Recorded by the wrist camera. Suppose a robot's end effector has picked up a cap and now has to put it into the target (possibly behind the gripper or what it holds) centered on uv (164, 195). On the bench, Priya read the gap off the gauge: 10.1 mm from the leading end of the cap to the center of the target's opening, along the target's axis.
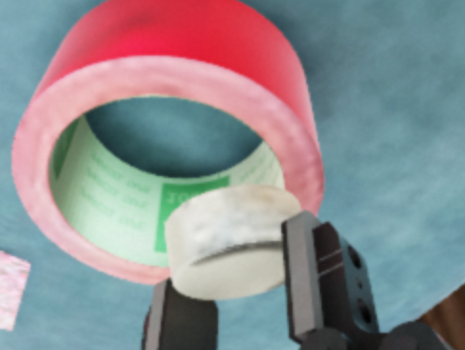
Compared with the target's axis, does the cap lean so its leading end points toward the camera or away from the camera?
toward
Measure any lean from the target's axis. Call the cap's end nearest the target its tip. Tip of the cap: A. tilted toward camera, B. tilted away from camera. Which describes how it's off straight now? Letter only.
A
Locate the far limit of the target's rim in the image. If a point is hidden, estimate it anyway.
[164, 268]
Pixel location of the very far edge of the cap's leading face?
[223, 248]
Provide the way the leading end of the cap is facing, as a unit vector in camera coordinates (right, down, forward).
[-0.20, -0.76, 0.62]
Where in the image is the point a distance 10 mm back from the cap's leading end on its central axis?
[238, 249]
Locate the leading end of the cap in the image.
[232, 219]
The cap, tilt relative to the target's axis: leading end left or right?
left
